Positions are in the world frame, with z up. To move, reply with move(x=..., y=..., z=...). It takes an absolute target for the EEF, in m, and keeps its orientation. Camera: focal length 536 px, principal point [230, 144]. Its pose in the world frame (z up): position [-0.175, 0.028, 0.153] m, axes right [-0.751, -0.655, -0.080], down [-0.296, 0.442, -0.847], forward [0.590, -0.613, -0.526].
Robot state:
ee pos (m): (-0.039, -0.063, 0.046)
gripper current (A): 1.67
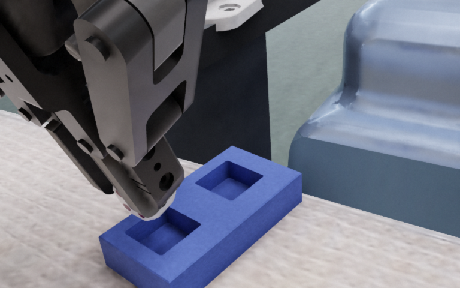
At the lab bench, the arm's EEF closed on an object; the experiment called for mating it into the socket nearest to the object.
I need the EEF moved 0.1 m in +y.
move(x=-0.039, y=0.037, z=0.046)
